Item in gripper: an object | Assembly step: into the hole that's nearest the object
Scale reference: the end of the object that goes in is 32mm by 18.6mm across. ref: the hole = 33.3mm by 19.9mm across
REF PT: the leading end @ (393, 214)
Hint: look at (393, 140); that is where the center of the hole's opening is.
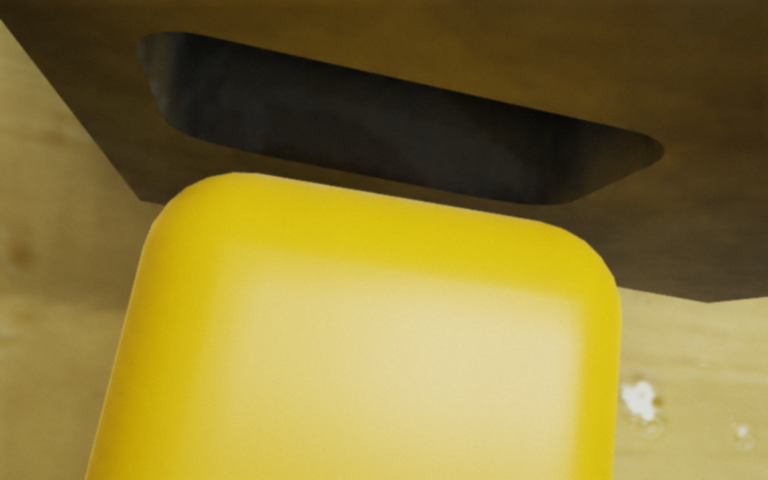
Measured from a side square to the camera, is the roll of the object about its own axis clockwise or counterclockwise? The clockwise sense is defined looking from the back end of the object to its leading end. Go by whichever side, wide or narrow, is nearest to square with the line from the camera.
Clockwise
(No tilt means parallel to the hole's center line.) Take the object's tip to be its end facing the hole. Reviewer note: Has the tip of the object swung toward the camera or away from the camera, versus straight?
The tip has swung 3.4° away from the camera.
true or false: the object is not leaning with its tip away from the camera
false
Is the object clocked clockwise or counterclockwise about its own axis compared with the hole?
Counterclockwise
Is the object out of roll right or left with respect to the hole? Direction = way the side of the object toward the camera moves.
Left
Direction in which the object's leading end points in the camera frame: [0.15, -0.96, 0.25]
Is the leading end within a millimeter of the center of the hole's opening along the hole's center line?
No
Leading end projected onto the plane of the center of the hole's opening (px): (403, 143)
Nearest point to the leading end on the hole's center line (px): (382, 211)
